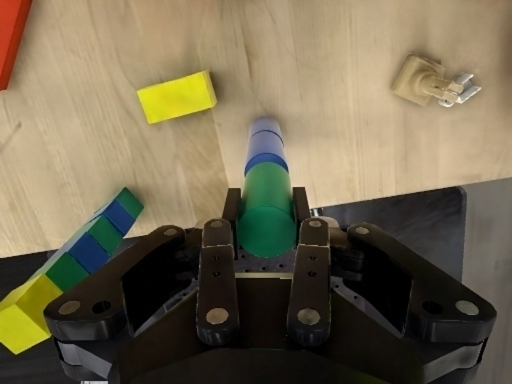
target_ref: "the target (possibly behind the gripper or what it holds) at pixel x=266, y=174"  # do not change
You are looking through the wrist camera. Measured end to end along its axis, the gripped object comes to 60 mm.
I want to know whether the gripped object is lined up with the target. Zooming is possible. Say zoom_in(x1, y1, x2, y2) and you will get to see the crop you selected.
zoom_in(220, 120, 360, 260)
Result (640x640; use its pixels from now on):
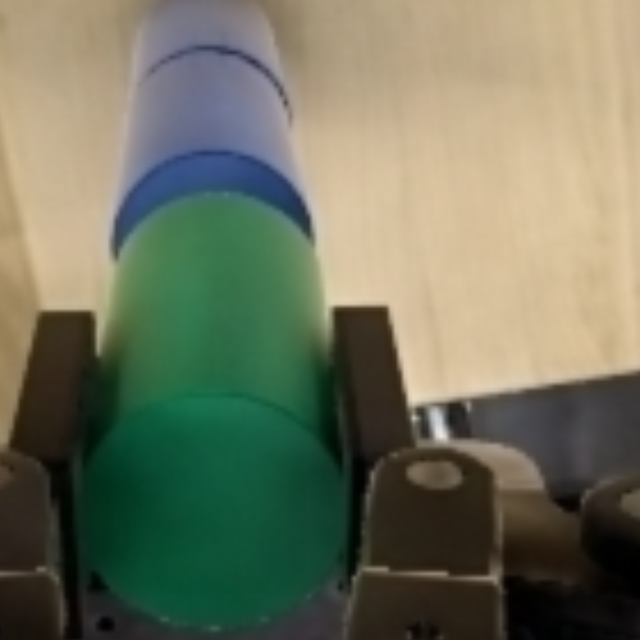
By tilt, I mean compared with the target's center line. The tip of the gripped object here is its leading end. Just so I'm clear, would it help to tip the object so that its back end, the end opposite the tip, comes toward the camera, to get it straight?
Yes
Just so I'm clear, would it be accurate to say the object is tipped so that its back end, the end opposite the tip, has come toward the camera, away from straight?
No
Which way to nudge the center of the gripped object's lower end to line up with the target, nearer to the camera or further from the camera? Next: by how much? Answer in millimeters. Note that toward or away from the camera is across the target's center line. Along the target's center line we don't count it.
nearer, 2.4 mm
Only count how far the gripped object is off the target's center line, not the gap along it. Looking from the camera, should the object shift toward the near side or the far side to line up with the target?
Near side
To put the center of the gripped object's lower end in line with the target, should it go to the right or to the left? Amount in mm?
left, 0.3 mm
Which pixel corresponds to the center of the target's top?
[213, 248]
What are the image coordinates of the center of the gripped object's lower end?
[217, 290]
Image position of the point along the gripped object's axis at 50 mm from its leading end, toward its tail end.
[213, 470]
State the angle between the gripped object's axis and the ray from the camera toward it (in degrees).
23°
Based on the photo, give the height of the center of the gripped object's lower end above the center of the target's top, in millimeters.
10.2 mm
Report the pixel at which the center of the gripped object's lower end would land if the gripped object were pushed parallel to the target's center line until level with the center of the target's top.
[215, 264]
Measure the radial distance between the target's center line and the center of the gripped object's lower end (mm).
2.4 mm
